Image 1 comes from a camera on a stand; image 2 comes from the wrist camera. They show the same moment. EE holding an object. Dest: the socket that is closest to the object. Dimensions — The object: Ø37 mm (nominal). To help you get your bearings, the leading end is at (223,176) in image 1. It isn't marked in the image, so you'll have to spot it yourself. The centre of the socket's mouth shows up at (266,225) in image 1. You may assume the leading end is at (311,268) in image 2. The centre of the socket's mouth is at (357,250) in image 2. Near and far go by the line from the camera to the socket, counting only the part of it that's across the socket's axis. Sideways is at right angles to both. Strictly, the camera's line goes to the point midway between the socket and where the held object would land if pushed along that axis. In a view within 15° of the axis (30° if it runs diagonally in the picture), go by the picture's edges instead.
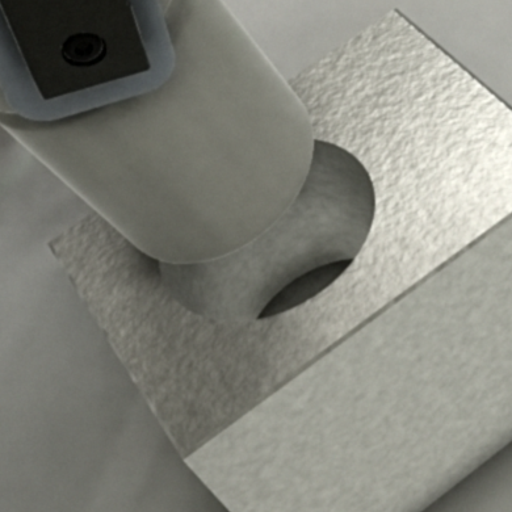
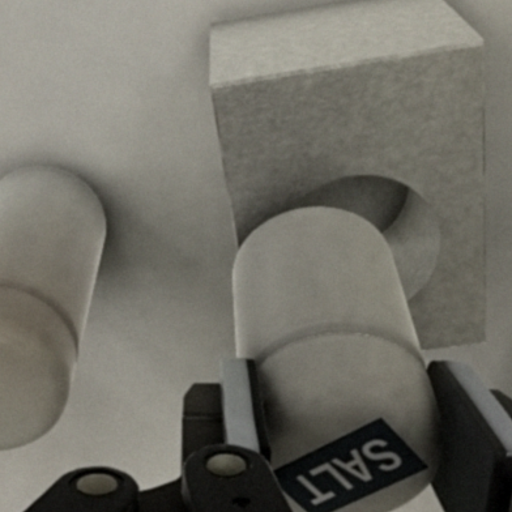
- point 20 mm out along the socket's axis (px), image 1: (217,147)
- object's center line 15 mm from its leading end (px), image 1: (175,125)
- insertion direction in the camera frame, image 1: [0.24, 0.61, 0.75]
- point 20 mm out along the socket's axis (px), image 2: (370,293)
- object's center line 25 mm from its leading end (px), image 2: (323,339)
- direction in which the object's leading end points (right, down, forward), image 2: [0.01, -0.61, 0.79]
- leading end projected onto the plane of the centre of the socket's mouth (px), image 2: (309,259)
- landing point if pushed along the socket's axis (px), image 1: (232,191)
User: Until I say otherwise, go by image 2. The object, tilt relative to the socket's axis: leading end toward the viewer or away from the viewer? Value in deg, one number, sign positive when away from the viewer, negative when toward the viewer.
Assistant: -8
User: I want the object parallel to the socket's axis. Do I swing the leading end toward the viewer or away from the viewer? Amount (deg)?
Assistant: 8° away
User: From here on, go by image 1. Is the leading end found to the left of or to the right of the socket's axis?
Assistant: left
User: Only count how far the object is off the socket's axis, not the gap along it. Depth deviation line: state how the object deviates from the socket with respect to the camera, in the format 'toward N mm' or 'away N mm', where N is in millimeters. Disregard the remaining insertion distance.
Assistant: away 11 mm
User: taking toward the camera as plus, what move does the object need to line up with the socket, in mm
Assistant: +11 mm
